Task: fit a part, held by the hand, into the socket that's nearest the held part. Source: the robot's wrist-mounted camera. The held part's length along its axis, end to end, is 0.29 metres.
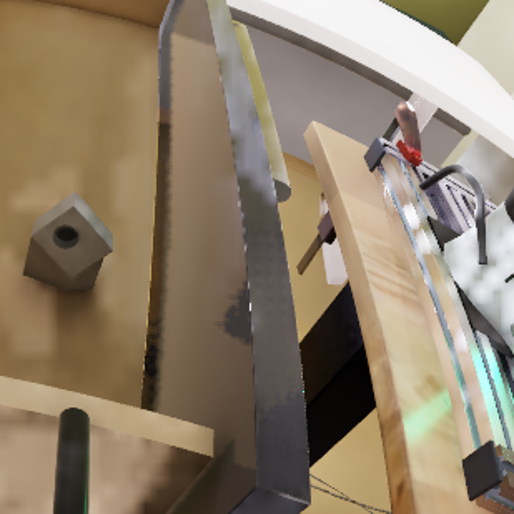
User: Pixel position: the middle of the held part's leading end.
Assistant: x=74, y=419
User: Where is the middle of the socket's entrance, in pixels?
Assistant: x=65, y=237
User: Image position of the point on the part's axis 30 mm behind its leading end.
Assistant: x=71, y=482
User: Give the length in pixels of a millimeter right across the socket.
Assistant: 2.0
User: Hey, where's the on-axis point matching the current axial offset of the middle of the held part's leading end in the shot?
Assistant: x=43, y=411
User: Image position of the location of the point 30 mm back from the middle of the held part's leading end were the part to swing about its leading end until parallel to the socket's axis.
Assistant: x=70, y=481
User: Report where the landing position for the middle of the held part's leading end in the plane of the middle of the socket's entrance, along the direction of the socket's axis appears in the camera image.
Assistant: x=84, y=242
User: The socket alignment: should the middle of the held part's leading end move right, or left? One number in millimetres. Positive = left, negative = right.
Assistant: 9.9
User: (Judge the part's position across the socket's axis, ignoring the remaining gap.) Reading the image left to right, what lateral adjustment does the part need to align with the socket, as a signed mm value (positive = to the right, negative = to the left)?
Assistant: -9.9 mm
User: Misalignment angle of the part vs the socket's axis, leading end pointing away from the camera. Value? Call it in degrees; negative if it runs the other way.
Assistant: -0.7
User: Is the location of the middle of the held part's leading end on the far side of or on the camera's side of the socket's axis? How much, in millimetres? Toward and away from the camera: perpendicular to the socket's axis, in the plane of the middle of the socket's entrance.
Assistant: Far side, 2.0 mm
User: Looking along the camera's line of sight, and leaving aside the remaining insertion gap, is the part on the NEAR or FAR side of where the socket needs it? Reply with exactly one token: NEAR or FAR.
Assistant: FAR
